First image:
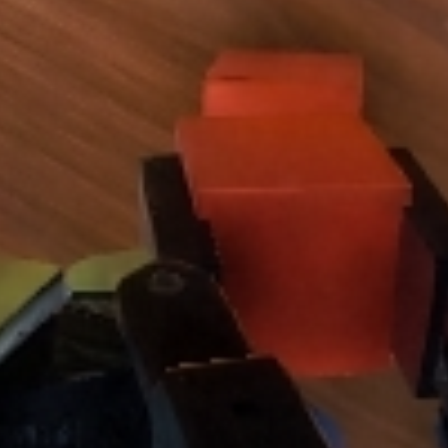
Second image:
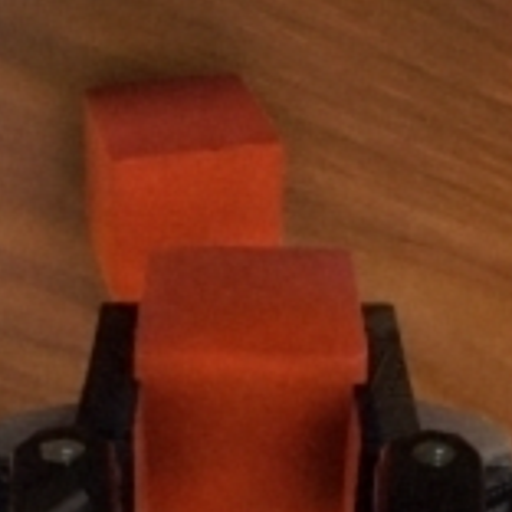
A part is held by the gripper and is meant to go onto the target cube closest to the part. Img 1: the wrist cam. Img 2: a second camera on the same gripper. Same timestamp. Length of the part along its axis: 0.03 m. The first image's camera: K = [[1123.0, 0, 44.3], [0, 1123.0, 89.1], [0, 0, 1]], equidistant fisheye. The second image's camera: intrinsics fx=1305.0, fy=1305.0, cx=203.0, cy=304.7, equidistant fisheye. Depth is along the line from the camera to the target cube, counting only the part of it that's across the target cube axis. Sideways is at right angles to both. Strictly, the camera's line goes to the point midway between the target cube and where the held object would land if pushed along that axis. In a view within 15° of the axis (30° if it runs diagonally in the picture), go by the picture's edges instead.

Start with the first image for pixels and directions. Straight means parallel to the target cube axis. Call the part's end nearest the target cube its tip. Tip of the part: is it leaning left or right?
Left.
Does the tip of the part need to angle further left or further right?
Further right
